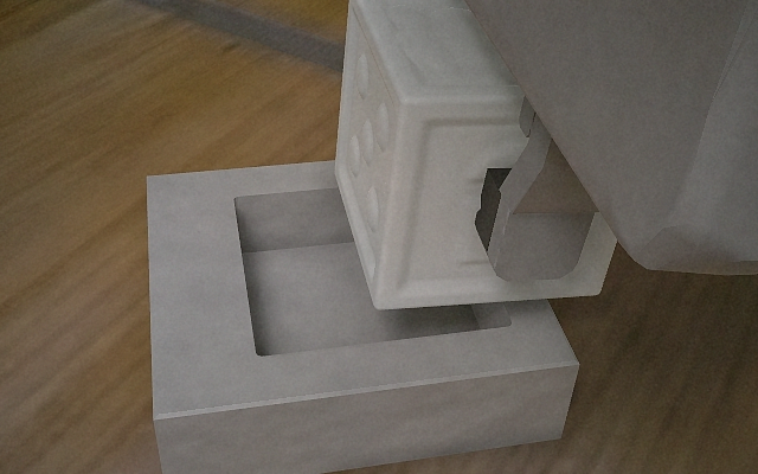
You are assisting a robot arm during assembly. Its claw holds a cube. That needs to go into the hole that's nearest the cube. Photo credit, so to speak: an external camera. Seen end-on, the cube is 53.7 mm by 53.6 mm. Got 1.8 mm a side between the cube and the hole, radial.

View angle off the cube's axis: 53.3 degrees
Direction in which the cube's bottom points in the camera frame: [-0.10, 0.78, 0.61]
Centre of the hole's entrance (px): (363, 256)
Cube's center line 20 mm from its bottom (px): (471, 164)
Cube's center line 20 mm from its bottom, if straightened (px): (466, 164)
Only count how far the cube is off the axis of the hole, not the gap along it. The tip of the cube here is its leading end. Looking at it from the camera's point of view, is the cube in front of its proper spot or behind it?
behind
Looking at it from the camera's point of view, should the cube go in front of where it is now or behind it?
front
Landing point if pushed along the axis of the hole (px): (457, 239)
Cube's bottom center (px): (458, 231)
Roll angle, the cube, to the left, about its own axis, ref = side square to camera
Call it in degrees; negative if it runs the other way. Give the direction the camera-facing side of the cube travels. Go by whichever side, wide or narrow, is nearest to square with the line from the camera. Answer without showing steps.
-22.2
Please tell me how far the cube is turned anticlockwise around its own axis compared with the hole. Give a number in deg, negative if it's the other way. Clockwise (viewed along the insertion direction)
0.0
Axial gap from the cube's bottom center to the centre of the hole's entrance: 2 mm
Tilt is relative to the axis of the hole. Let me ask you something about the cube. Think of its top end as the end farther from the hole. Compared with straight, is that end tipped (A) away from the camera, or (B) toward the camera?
A
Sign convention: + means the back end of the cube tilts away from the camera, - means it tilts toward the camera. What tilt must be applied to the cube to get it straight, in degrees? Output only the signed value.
-1.6
